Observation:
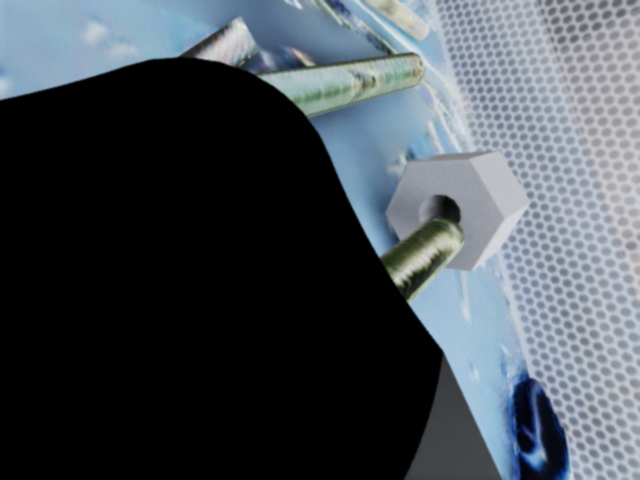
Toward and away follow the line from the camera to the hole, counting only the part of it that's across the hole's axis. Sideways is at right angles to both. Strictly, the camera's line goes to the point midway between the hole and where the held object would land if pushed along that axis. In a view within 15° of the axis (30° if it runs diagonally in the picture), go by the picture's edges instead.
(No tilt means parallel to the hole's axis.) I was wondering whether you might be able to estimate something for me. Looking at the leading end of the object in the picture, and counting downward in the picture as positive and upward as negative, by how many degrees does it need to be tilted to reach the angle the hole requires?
+6°
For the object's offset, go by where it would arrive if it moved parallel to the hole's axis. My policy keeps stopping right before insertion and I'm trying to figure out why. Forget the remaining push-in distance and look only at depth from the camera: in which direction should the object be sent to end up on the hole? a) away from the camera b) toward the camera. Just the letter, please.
a
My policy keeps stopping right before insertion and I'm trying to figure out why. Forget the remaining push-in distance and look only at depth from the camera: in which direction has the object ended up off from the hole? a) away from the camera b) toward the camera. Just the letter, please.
b
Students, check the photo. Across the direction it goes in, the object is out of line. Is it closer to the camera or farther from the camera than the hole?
Closer
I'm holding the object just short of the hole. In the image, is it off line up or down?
down
